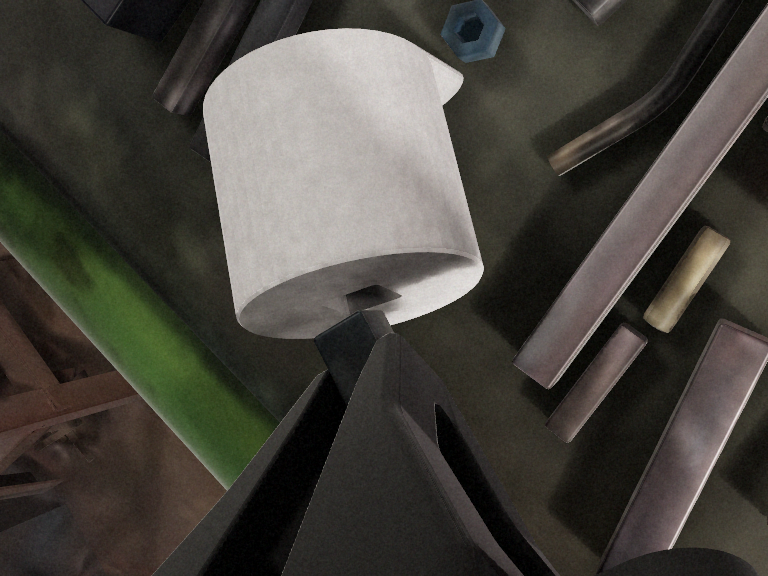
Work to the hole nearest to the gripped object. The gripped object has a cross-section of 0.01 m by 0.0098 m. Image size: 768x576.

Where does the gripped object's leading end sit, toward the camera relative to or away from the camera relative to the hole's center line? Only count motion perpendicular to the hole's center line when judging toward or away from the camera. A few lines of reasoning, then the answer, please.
Leading end at [347, 322], hole at [362, 300]
Gap along the axis ≈ 5.7 mm
Pushed straight in, it lands at [340, 290]
Its miss has a component of 14.3 px toward the camera
Scale that way ≈ 1.75 px/mm
Offset = 14.3 / 1.75 = 8.2 mm
=> Toward

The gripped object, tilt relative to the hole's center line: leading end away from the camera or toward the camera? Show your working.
If it were straight, the gripped object would be seen about 75° from end-on
It's seen about 80° from end-on
Its rear end leans 80 - 75 = 5° away from the camera, so its leading end points toward the camera
=> Toward

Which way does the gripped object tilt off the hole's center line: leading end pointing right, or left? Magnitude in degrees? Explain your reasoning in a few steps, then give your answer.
Leading end at [347, 322]
10 mm back along its center line: [375, 377]
If it were straight, that would be at [359, 382]
The difference has a component of 16.8 px right
At about 6.28 px/mm, that's 16.8 / 6.28 = 2.7 mm
Its rear end leans asin(2.7 / 10) = 16° that way, so its leading end points left
=> 16° left

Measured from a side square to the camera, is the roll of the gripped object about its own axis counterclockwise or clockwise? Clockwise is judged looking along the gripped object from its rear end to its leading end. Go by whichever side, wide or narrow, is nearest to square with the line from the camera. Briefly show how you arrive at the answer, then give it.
Across its leading end, its midline runs from [323, 337] to [372, 307]
Square to the camera, that would run from [320, 336] to [374, 308]
So it's rolled about 21° counterclockwise
=> Counterclockwise

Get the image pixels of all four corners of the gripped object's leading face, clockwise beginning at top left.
[310, 338], [360, 307], [382, 307], [335, 336]

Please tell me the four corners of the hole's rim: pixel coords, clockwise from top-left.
[318, 304], [376, 283], [404, 296], [349, 314]

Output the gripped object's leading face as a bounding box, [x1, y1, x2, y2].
[310, 307, 382, 338]

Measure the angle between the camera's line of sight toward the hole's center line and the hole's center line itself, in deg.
73
